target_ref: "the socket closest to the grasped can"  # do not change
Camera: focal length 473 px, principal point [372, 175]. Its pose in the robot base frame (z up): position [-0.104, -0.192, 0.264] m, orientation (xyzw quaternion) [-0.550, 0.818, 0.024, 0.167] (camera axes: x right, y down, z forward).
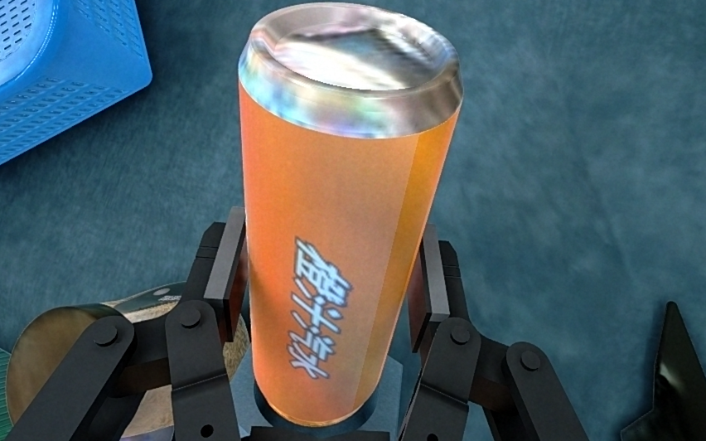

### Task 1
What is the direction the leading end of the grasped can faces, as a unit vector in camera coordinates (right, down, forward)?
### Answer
[-0.14, 0.76, 0.64]

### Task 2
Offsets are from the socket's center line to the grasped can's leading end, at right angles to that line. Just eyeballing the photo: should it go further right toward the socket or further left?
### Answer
It should go further right.

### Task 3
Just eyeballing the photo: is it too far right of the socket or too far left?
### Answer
It's too far left.

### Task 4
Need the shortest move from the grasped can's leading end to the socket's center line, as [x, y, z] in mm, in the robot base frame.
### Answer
[-0.2, -0.7, -0.6]

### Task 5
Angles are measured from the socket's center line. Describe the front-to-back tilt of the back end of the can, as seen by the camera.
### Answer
Leaning toward the camera

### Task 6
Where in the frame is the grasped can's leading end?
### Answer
[317, 366]

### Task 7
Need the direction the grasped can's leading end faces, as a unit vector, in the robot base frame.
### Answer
[-0.49, 0.56, -0.67]

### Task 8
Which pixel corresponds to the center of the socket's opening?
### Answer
[317, 383]

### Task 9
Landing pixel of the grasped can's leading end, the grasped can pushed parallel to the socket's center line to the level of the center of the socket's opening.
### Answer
[315, 384]

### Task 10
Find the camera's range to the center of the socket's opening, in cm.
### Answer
23.0 cm

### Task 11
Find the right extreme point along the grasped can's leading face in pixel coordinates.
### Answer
[374, 371]
